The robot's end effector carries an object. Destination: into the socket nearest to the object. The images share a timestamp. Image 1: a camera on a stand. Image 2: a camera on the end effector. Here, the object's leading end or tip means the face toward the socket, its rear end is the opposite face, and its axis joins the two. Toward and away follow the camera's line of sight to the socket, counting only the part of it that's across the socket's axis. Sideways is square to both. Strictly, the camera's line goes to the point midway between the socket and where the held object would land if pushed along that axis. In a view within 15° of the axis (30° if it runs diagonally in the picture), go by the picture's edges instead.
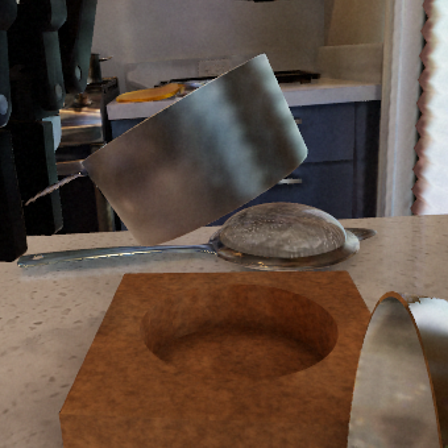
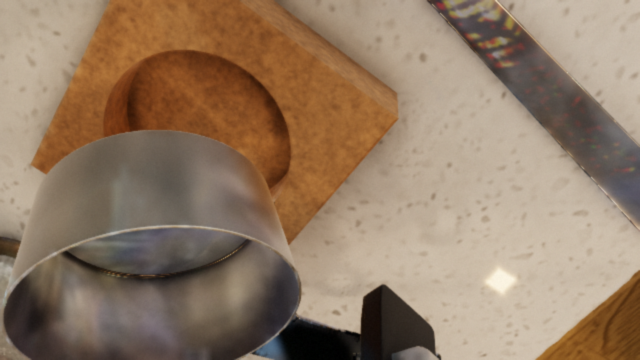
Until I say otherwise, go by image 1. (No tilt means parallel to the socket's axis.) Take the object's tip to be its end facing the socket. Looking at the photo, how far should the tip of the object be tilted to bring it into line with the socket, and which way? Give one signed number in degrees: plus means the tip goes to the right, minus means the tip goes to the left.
-27°
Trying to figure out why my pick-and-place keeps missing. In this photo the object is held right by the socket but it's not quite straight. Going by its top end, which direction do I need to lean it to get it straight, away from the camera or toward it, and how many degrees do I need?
Toward the camera, 5°
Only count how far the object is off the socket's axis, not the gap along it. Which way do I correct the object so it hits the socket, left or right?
right
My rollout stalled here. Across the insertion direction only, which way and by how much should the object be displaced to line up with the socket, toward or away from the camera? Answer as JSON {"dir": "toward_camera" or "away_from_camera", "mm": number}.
{"dir": "away_from_camera", "mm": 3}
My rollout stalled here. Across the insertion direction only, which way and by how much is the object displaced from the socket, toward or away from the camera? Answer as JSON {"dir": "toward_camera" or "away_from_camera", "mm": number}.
{"dir": "toward_camera", "mm": 3}
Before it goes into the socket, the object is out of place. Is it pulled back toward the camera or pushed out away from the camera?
Pulled back
